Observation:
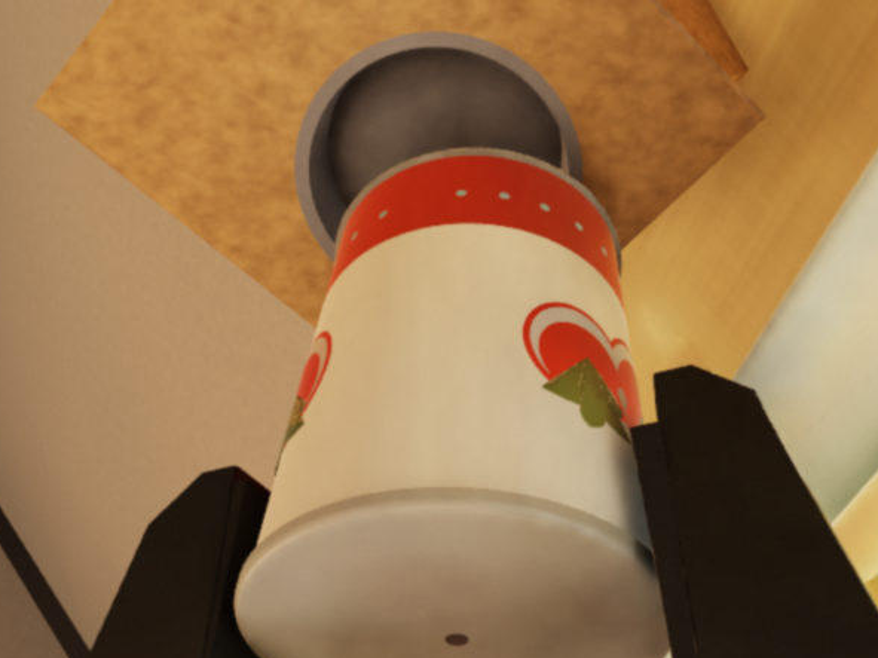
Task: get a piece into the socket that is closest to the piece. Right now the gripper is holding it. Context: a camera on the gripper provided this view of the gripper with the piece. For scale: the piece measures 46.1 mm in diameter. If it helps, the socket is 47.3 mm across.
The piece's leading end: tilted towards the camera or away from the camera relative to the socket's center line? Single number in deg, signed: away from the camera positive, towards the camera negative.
-17
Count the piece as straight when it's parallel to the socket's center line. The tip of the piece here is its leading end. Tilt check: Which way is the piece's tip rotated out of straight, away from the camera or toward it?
The tip is rotated 17° toward the camera.
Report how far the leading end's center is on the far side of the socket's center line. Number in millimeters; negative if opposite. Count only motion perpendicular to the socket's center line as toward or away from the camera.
7.5
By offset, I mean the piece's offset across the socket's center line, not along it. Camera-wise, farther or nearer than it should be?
Farther
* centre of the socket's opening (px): (438, 178)
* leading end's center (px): (478, 268)
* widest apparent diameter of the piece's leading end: 287 px
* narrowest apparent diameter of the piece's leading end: 218 px
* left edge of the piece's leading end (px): (334, 251)
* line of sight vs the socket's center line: 17°
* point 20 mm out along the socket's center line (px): (430, 215)
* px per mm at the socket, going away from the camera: 5.2
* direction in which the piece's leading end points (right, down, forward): [0.02, -0.62, 0.79]
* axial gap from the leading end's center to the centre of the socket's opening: 21.1 mm
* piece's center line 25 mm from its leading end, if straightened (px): (473, 343)
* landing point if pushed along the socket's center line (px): (480, 224)
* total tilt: 17°
